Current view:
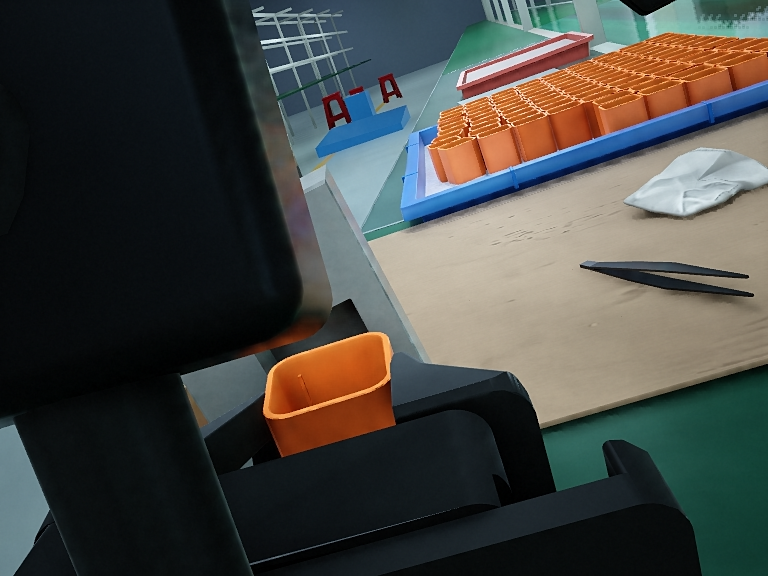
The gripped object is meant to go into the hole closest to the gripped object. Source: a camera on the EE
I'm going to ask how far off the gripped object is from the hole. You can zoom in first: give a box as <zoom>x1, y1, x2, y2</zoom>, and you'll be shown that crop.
<zoom>160, 220, 500, 560</zoom>
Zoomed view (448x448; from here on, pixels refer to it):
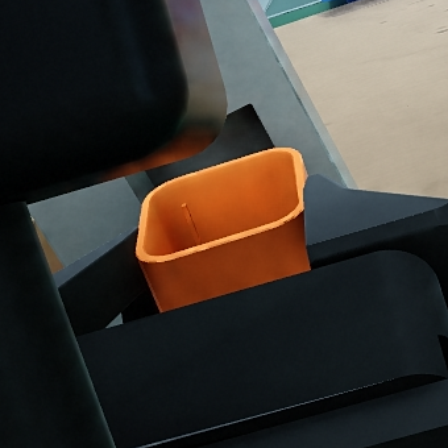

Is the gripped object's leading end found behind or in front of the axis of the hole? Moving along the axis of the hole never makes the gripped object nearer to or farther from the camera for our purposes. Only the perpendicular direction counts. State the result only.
in front

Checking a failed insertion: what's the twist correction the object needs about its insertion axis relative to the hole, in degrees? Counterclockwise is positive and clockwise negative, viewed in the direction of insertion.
10°

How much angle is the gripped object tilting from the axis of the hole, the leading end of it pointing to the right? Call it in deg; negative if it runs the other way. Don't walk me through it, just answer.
0

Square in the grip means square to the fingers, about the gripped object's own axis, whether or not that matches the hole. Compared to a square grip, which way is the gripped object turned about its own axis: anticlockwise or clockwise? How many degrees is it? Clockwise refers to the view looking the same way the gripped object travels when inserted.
anticlockwise, 1°

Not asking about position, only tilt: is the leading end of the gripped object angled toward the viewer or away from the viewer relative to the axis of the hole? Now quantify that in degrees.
toward, 5°

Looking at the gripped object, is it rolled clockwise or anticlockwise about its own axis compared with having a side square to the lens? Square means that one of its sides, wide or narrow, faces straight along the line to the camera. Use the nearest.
anticlockwise
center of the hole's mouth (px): [223, 203]
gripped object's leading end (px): [248, 237]
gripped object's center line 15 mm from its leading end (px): [250, 275]
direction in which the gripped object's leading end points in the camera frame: [-0.06, -0.34, 0.94]

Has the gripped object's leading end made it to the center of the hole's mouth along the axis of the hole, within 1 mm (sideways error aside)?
no
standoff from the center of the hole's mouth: 25.8 mm
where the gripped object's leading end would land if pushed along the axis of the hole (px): [246, 192]
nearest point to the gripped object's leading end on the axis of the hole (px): [223, 250]
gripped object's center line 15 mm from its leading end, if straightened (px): [250, 269]
